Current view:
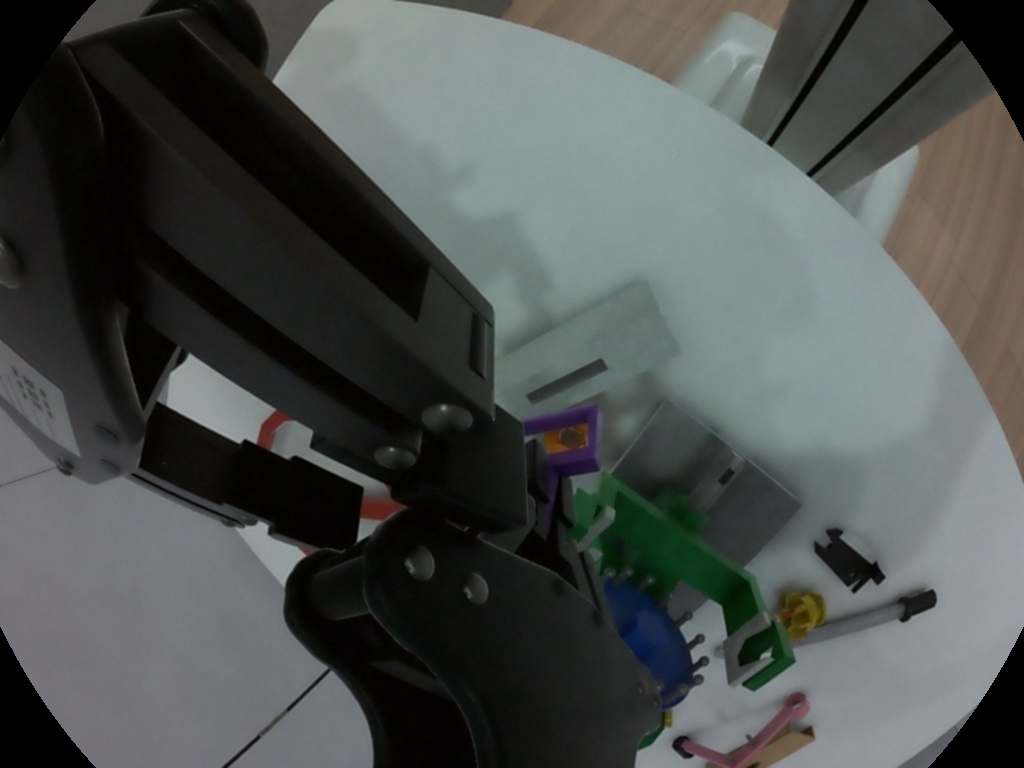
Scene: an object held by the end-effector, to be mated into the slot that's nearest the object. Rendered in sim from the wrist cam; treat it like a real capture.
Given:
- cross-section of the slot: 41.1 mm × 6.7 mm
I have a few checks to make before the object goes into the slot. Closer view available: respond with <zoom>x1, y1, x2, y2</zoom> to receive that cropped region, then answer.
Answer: <zoom>430, 220, 670, 460</zoom>
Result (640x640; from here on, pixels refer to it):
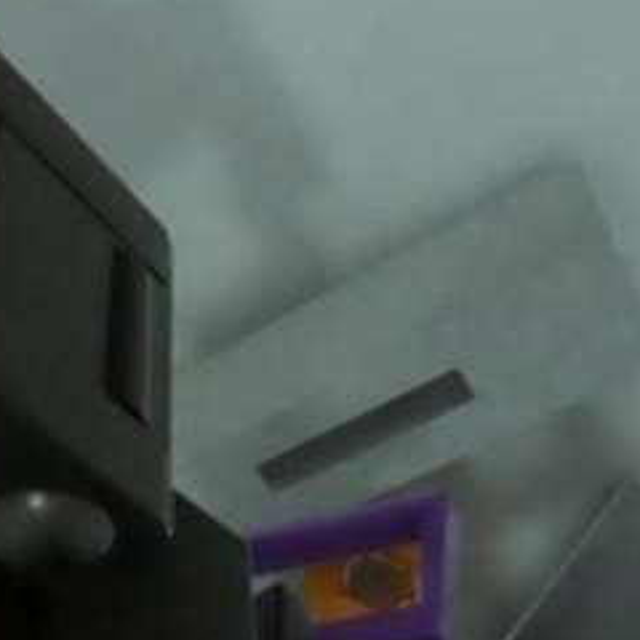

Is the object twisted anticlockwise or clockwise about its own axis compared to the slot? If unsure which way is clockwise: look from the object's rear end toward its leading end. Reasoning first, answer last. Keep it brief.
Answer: Across its leading end, its midline runs from (172, 558) to (450, 497)
Matched to the slot, that would run from (187, 579) to (438, 472)
So it's rolled about 12° clockwise
=> clockwise

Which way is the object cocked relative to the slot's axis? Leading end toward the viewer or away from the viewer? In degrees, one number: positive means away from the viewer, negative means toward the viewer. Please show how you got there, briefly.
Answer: If it were straight, the object would be seen about 39° from end-on
It's seen about 40° from end-on
Its rear end leans 40 - 39 = 1° away from the viewer, so its leading end points toward the viewer
=> -1

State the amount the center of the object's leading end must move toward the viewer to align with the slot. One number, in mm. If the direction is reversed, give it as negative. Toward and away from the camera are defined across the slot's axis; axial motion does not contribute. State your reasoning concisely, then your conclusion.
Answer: Leading end at (305, 530), slot at (361, 433)
Gap along the axis ≈ 44.4 mm
Pushed straight in, it lands at (335, 364)
Its miss has a component of 64.4 px toward the viewer
Scale that way ≈ 5.09 px/mm
Offset = 64.4 / 5.09 = 12.7 mm
=> -12.7
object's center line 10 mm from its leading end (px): (293, 581)
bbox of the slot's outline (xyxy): [253, 366, 476, 494]
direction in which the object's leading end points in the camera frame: [0.20, -0.56, 0.80]
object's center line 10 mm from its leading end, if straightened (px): (295, 580)
